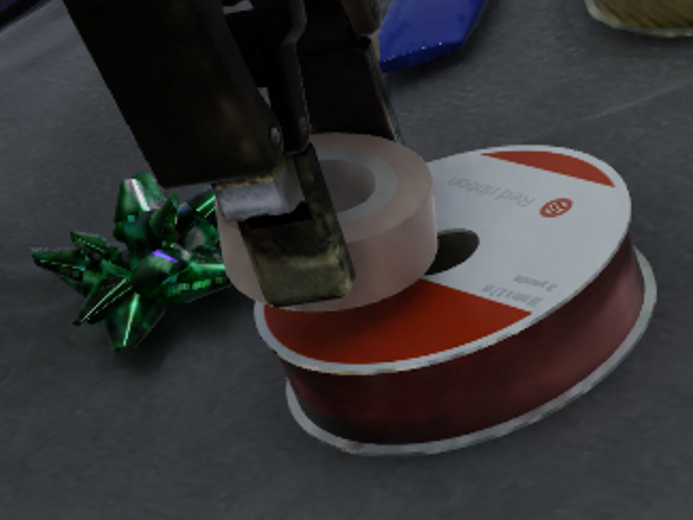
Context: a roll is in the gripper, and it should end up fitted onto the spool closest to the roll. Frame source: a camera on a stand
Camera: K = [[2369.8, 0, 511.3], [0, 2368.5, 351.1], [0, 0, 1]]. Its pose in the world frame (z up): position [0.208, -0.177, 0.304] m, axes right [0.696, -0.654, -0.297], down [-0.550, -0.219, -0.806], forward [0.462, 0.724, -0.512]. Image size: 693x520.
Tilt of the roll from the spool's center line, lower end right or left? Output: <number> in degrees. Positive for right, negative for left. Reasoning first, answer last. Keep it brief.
Lower end at x=331, y=253
10 mm back along its center line: x=327, y=218
If it were straight, that would be at x=317, y=219
The difference has a component of 9.2 px right
At about 4.07 px/mm, that's 9.2 / 4.07 = 2.3 mm
Its upper end leans asin(2.3 / 10) = 13° that way, so its lower end points left
Answer: -13

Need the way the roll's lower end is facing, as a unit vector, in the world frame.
[-0.14, 0.20, -0.97]

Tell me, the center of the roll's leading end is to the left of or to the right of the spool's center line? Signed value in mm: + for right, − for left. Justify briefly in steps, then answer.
Lower end at x=331, y=253, spool at x=439, y=251
Gap along the axis ≈ 9.4 mm
Pushed straight on, it lands at x=343, y=284
Its miss has a component of 101.6 px left
Scale that way ≈ 4.0 px/mm
Offset = 101.6 / 4.0 = 25.4 mm
Answer: -25.4

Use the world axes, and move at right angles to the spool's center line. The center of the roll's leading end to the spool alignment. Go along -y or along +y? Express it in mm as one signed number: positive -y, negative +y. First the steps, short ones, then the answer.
Move right ≈ 25.4 mm, along [0.86, -0.50, 0.00]
Move to the far side ≈ -2.2 mm, along [0.50, 0.86, 0.00]
y: 25.4 × -0.5 + -2.2 × 0.86 = -14.6 mm
Answer: 14.6

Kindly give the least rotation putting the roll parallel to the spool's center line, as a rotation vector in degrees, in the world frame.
[-12, -8, 0]

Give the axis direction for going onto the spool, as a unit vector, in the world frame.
[0.00, 0.00, -1.00]

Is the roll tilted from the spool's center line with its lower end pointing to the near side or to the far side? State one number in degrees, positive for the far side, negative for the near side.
6

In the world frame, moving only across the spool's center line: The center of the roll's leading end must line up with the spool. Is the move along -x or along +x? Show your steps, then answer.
Move right ≈ 25.4 mm, along [0.86, -0.50, 0.00]
Move to the far side ≈ -2.2 mm, along [0.50, 0.86, 0.00]
x: 25.4 × 0.86 + -2.2 × 0.5 = 20.7 mm
Answer: +x
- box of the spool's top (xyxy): [253, 146, 629, 369]
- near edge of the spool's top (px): x=480, y=343
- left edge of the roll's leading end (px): x=225, y=272
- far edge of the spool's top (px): x=405, y=171
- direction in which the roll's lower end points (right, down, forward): [0.06, 0.82, 0.58]
